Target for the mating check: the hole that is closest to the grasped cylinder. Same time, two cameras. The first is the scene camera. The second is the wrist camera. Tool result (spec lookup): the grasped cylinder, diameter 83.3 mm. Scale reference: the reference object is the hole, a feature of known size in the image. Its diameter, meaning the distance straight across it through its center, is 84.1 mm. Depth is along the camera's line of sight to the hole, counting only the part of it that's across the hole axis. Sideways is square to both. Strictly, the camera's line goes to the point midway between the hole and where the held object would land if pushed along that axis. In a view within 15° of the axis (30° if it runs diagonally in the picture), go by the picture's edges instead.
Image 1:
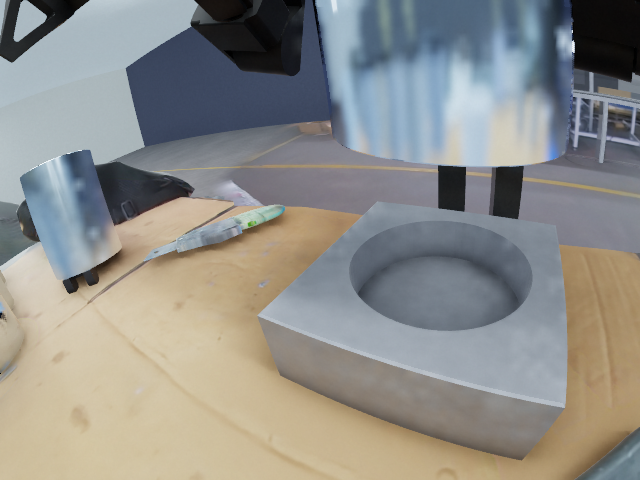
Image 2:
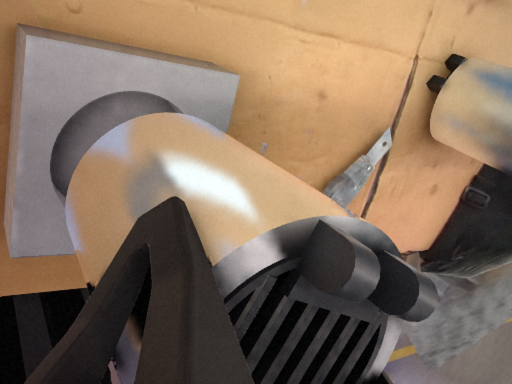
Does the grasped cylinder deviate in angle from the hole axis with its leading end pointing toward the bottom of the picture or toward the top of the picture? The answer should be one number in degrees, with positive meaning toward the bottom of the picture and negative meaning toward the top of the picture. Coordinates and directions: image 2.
4

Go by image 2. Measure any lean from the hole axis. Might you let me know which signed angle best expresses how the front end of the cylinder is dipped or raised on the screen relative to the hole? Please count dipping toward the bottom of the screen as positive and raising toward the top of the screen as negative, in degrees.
+4°

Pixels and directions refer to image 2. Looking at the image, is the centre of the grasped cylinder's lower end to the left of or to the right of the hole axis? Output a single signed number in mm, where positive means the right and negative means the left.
-2.1
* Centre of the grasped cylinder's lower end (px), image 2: (163, 202)
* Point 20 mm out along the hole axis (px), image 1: (443, 222)
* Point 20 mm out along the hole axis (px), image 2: (141, 178)

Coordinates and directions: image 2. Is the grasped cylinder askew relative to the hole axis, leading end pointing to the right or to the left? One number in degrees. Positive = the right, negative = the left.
2

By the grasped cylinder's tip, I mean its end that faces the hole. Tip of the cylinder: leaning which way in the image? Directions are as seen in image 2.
Right
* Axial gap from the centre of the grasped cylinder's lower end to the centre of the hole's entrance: 61.0 mm
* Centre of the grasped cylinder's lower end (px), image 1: (450, 126)
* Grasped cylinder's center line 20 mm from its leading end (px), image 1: (448, 70)
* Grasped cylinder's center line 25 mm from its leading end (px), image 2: (182, 225)
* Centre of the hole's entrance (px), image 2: (130, 164)
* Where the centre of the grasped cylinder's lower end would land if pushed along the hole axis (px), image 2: (125, 155)
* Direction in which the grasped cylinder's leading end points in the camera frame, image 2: [-0.48, -0.37, 0.80]
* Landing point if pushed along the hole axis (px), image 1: (447, 270)
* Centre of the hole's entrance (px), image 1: (441, 262)

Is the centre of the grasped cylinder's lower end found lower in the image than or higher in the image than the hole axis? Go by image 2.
Higher

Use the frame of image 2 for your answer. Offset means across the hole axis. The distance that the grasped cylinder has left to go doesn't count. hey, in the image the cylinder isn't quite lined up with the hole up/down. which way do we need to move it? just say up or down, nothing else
down

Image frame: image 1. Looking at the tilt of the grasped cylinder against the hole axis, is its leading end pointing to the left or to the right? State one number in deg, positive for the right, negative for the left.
-2

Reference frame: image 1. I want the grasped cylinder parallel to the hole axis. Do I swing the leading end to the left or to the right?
Right
